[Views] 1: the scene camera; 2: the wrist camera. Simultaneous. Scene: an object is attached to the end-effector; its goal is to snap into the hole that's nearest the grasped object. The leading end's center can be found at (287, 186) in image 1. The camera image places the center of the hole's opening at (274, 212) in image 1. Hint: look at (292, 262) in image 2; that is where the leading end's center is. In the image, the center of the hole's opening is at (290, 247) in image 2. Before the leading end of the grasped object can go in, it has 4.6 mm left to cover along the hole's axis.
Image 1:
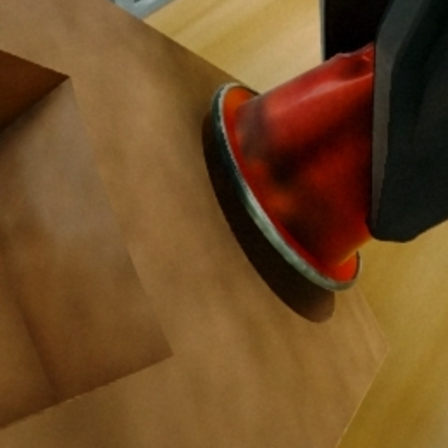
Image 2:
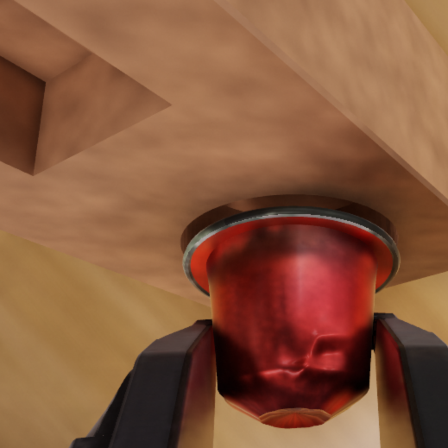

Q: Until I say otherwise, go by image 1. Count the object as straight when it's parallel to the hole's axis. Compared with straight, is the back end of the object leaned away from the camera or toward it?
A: Toward the camera

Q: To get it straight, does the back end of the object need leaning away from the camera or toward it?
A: Away from the camera

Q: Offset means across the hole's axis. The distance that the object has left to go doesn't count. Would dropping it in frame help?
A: Yes

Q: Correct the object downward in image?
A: Yes

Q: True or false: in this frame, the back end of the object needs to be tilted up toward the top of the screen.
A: False

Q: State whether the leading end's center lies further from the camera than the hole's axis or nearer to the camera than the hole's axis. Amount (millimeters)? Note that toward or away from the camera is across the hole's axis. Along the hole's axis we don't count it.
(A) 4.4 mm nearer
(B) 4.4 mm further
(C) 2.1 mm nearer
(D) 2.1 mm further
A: C

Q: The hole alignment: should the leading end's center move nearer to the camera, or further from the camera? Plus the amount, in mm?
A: 2.1 mm further
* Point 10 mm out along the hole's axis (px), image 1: (327, 183)
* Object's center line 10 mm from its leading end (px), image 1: (339, 153)
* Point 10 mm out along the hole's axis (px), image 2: (292, 299)
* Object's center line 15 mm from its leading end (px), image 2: (294, 343)
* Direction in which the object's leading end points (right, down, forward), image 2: [-0.05, -0.88, 0.47]
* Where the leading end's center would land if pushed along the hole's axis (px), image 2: (291, 239)
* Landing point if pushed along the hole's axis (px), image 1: (262, 199)

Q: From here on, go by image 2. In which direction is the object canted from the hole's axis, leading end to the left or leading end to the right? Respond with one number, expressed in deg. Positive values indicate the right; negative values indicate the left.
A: +1
